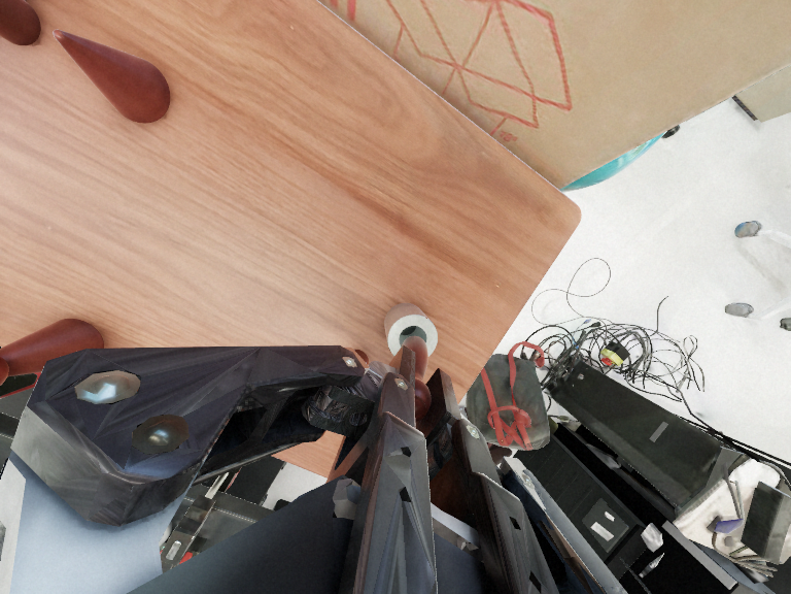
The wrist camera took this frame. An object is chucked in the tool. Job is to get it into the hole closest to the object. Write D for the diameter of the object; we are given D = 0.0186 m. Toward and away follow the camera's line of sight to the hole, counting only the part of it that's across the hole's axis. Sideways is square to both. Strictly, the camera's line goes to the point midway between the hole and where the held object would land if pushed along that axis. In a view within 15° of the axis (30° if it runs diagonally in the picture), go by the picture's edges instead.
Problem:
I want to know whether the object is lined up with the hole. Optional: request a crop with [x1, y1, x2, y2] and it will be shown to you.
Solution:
[370, 300, 480, 410]
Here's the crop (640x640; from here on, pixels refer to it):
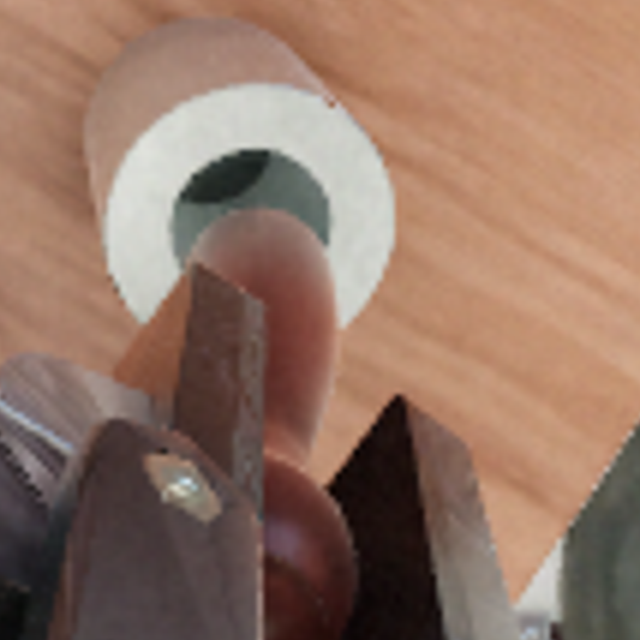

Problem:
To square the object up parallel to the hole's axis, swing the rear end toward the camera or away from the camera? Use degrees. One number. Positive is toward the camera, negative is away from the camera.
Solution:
-5.9

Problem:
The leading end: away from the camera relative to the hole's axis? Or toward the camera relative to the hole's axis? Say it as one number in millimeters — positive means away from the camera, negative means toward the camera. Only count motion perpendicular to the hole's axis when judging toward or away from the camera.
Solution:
5

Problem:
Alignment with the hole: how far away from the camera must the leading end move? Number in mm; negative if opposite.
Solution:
-5

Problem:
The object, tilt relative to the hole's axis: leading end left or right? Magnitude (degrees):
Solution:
right, 9.8°

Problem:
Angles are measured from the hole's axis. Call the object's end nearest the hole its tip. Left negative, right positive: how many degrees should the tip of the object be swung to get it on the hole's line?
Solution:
-9.8°
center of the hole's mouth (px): (251, 227)
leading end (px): (258, 274)
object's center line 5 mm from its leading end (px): (257, 290)
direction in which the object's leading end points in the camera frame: [0.10, -0.15, 0.98]
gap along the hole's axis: 3 mm
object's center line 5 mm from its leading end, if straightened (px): (266, 290)
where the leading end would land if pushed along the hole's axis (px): (254, 266)
